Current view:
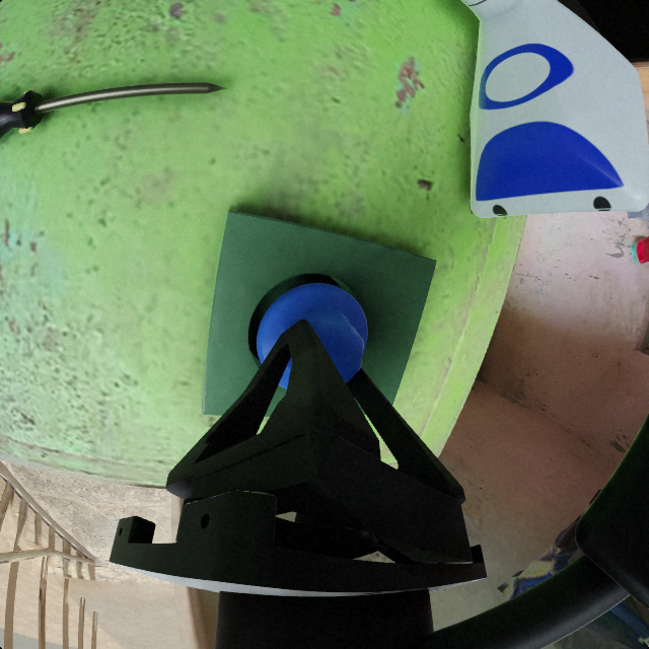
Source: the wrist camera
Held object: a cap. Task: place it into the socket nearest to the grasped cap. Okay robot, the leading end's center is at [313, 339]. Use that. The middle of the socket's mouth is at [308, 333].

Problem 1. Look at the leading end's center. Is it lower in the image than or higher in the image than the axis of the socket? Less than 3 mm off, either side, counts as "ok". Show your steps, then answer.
Leading end at [313, 339], socket at [308, 333]
Gap along the axis ≈ 3.3 mm
Pushed straight in, it lands at [311, 337]
Its miss has a component of 3.9 px toward the bottom of the picture
Scale that way ≈ 1.87 px/mm
Offset = 3.9 / 1.87 = 2.1 mm
Answer: ok

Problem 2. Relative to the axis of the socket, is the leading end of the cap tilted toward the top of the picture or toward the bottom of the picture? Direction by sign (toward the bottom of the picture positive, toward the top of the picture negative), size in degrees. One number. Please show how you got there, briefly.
Leading end at [313, 339]
20 mm back along its center line: [328, 355]
If it were straight, that would be at [329, 356]
The difference has a component of 0.7 px toward the top of the picture
At about 2.08 px/mm, that's 0.7 / 2.08 = 0.3 mm
Its rear end leans asin(0.3 / 20) = 1° that way, so its leading end points toward the bottom of the picture
Answer: 1

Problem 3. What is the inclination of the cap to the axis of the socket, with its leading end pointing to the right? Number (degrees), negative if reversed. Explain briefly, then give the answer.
Leading end at [313, 339]
20 mm back along its center line: [328, 355]
If it were straight, that would be at [329, 356]
The difference has a component of 0.6 px to the left
At about 2.18 px/mm, that's 0.6 / 2.18 = 0.3 mm
Its rear end leans asin(0.3 / 20) = 1° that way, so its leading end points to the right
Answer: 1

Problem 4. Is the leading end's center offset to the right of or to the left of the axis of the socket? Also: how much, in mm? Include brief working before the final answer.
Leading end at [313, 339], socket at [308, 333]
Gap along the axis ≈ 3.3 mm
Pushed straight in, it lands at [311, 337]
Its miss has a component of 2.8 px to the right
Scale that way ≈ 1.94 px/mm
Offset = 2.8 / 1.94 = 1.4 mm
Answer: Right, 1.4 mm
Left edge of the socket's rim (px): [248, 342]
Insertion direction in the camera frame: [-0.36, -0.32, 0.87]
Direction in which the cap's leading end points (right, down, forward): [-0.35, -0.31, 0.88]
